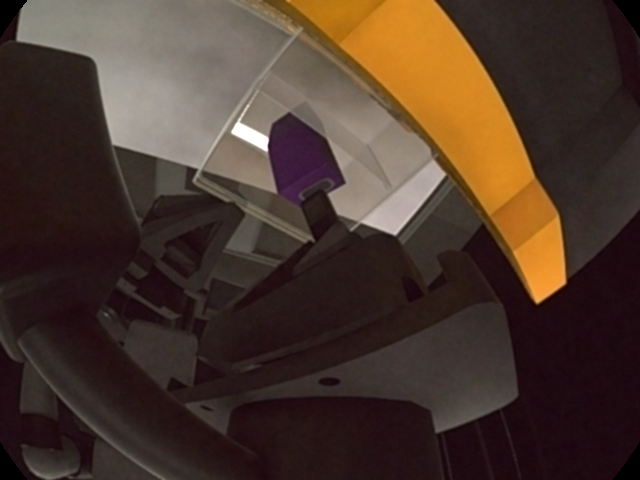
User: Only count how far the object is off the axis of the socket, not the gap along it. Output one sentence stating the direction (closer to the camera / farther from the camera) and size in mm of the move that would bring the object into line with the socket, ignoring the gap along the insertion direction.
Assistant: Move it 2 mm farther from the camera.
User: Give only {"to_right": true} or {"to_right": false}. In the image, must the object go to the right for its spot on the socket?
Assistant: {"to_right": true}
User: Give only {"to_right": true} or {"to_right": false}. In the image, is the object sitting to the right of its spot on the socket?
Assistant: {"to_right": false}
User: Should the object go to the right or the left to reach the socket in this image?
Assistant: The right
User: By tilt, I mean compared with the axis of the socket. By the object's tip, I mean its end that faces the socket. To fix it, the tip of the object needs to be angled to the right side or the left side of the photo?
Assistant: It needs to be angled to the right side.
